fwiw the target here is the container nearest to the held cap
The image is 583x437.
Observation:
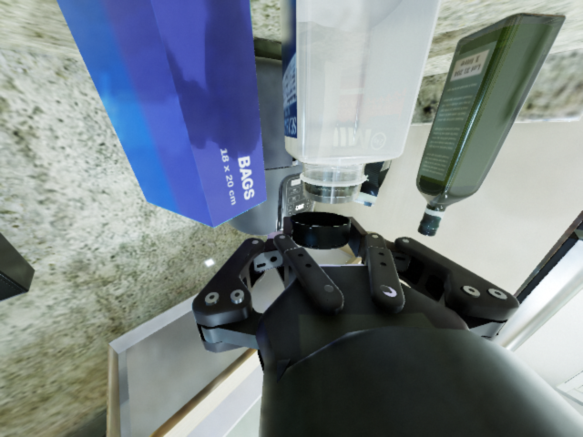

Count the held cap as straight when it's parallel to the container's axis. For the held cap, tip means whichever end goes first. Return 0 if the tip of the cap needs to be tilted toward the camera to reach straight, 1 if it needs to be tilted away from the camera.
0

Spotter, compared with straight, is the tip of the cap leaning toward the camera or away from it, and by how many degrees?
Away from the camera, 12.4°

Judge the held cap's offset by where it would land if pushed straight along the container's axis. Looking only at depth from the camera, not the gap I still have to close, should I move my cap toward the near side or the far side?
Toward the far side.

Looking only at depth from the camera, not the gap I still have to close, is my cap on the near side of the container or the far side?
It's on the near side.
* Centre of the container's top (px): [330, 194]
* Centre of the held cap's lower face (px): [319, 218]
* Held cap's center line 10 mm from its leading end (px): [318, 228]
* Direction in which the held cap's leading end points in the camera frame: [0.01, -0.97, -0.26]
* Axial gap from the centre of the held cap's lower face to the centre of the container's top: 19.6 mm
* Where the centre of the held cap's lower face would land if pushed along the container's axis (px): [320, 197]
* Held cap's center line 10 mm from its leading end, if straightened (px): [318, 227]
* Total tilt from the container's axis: 12.4°
